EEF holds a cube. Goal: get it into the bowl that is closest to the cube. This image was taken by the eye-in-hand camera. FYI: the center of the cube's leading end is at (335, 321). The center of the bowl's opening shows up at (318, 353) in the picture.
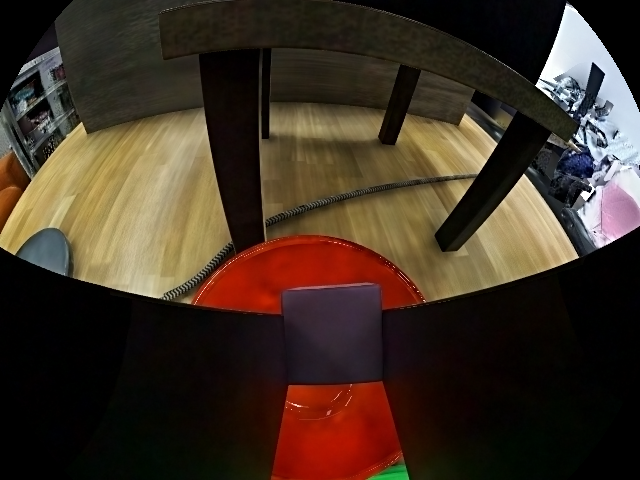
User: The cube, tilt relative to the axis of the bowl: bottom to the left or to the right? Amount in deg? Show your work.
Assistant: Bottom at (335, 321)
20 mm back along its center line: (333, 334)
If it were straight, that would be at (348, 301)
The difference has a component of 14.4 px to the left
At about 3.62 px/mm, that's 14.4 / 3.62 = 4.0 mm
Its top leans asin(4.0 / 20) = 12° that way, so its bottom points to the right
Final answer: 12 degrees right
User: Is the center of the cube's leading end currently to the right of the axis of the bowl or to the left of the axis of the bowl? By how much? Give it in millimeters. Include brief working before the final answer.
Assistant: Bottom at (335, 321), bowl at (318, 353)
Gap along the axis ≈ 9.4 mm
Pushed straight in, it lands at (330, 328)
Its miss has a component of 12.7 px to the right
Scale that way ≈ 2.63 px/mm
Offset = 12.7 / 2.63 = 4.8 mm
Final answer: 4.8 mm right
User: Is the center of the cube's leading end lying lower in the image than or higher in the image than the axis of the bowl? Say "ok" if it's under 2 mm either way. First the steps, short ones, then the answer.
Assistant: Bottom at (335, 321), bowl at (318, 353)
Gap along the axis ≈ 9.4 mm
Pushed straight in, it lands at (330, 328)
Its miss has a component of 25.9 px toward the top of the picture
Scale that way ≈ 2.53 px/mm
Offset = 25.9 / 2.53 = 10.2 mm
Final answer: Higher
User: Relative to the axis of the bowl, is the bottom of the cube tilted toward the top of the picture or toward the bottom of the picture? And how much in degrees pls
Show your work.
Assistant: Bottom at (335, 321)
20 mm back along its center line: (333, 334)
If it were straight, that would be at (348, 301)
The difference has a component of 30.8 px toward the bottom of the picture
At about 3.48 px/mm, that's 30.8 / 3.48 = 8.9 mm
Its top leans asin(8.9 / 20) = 26° that way, so its bottom points toward the top of the picture
Final answer: 26 degrees up
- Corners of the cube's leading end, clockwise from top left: (297, 286), (369, 282), (372, 354), (301, 357)
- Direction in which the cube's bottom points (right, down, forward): [0.09, 0.16, 0.98]
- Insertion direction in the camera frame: [-0.12, 0.58, 0.81]
